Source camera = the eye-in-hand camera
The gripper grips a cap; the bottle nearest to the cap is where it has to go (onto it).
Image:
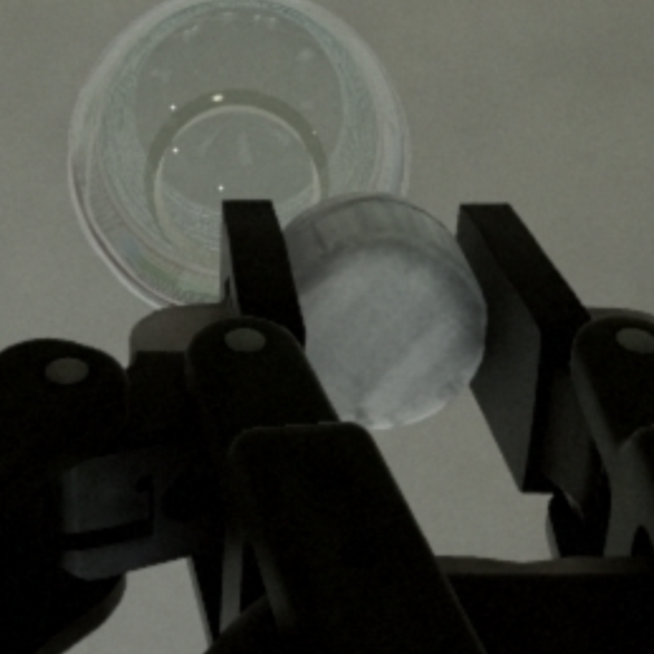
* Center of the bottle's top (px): (236, 181)
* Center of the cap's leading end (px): (363, 286)
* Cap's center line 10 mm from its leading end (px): (375, 321)
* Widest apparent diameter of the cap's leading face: 206 px
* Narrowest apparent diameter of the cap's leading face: 182 px
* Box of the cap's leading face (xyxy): [261, 191, 465, 375]
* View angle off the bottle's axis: 7.3 degrees
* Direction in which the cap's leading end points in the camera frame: [-0.02, -0.33, 0.94]

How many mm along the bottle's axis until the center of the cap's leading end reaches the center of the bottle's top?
Can't tell exactly from nearly end-on: about 9 to 30 mm. A side view would help.
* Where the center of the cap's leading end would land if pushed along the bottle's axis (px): (346, 251)

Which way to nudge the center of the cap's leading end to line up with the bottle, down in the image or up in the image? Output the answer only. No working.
Up

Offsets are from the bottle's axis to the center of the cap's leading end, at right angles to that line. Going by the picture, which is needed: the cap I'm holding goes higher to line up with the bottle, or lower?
higher

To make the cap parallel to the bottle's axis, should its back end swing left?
Yes

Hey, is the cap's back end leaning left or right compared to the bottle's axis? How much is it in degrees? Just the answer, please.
Right, 4.2 degrees

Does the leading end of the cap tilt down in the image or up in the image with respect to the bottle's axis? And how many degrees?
Up, 15.0 degrees

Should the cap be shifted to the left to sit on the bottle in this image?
Yes

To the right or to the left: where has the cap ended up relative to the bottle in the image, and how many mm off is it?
To the right, 17.5 mm
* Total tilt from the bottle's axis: 15.6 degrees
